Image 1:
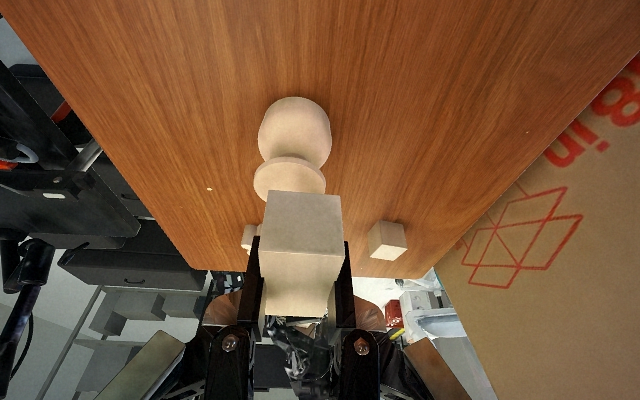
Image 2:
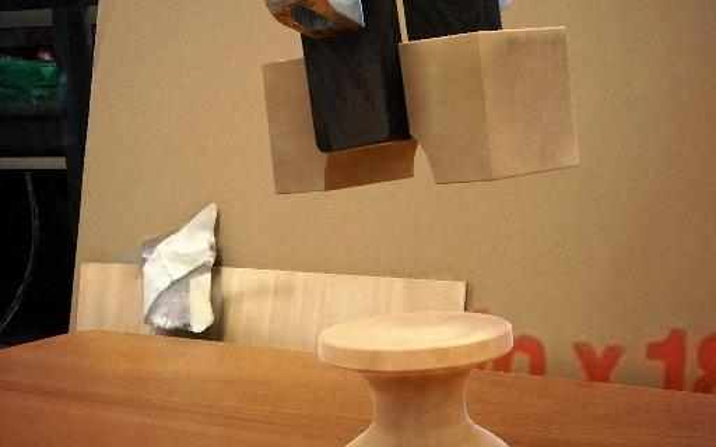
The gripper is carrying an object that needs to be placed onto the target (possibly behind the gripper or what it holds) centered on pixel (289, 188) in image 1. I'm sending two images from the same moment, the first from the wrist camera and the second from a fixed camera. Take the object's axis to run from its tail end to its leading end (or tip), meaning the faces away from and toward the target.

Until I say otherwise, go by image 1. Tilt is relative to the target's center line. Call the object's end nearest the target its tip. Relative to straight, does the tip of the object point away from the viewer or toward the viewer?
away
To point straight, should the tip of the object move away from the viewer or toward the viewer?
toward
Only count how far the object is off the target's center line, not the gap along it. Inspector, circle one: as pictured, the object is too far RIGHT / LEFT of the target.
Right
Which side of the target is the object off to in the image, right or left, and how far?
Right, 8 mm
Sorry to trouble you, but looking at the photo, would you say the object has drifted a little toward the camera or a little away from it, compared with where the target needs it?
toward
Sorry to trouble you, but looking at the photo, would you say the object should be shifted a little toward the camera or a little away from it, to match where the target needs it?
away
